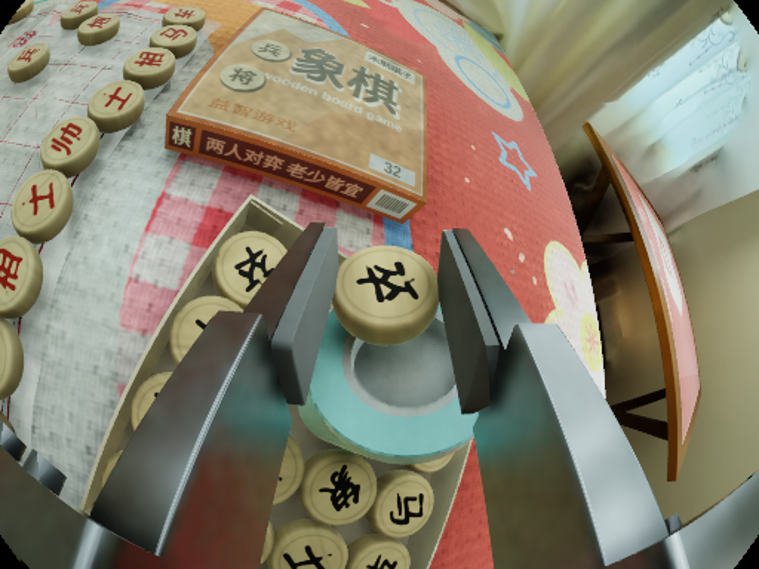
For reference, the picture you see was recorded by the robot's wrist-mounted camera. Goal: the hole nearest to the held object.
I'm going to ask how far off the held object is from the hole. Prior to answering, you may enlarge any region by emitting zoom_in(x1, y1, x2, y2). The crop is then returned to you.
zoom_in(290, 170, 550, 430)
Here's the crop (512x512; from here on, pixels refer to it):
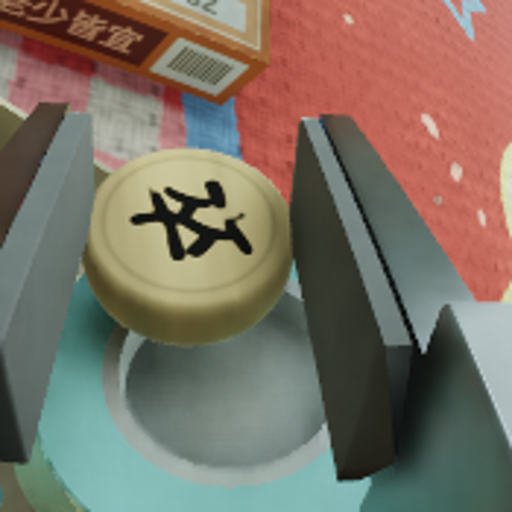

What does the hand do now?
Tilt the held object's tail end 4° left and 4° farther from the camera, pivoting on its leading end. Shift the held object 6.1 mm right and 12.8 mm closer to the camera. Then guide it straight in.

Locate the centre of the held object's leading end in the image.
(186, 266)

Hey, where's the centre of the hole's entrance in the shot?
(230, 365)

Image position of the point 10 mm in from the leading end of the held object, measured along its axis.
(189, 222)

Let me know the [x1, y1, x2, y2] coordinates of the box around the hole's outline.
[120, 278, 340, 468]

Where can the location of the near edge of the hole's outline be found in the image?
(232, 469)

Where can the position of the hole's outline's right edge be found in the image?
(339, 362)

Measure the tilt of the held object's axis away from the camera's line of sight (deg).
35°

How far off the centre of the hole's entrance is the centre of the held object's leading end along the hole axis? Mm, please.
5.8 mm

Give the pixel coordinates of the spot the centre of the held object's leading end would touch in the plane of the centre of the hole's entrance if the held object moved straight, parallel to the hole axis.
(187, 291)

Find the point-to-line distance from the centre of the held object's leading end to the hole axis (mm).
14.1 mm
